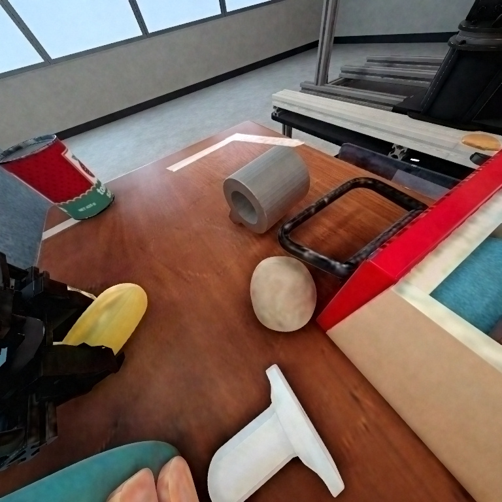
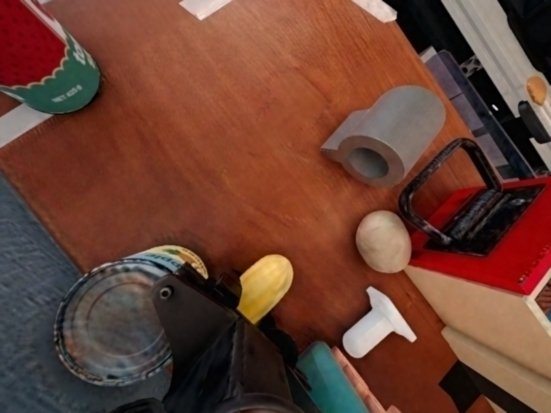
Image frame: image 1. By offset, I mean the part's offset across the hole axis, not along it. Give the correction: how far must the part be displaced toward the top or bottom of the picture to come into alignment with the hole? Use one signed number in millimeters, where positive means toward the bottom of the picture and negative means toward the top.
+3 mm
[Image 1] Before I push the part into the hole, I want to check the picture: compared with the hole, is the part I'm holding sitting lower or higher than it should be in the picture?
higher
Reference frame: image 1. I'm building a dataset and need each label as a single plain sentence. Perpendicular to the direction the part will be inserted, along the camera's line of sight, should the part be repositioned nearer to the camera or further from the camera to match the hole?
It should be repositioned further from the camera.
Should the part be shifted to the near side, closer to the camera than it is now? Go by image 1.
No
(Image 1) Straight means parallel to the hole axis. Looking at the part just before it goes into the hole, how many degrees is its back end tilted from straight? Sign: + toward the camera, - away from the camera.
-15.7°
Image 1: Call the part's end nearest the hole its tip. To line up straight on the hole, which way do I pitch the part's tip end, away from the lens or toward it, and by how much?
Away from the lens, 15.7°
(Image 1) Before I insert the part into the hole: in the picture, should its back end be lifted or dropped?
Lifted
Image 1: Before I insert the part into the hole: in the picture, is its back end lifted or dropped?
Dropped
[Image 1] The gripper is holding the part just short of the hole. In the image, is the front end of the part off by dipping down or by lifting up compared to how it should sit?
up
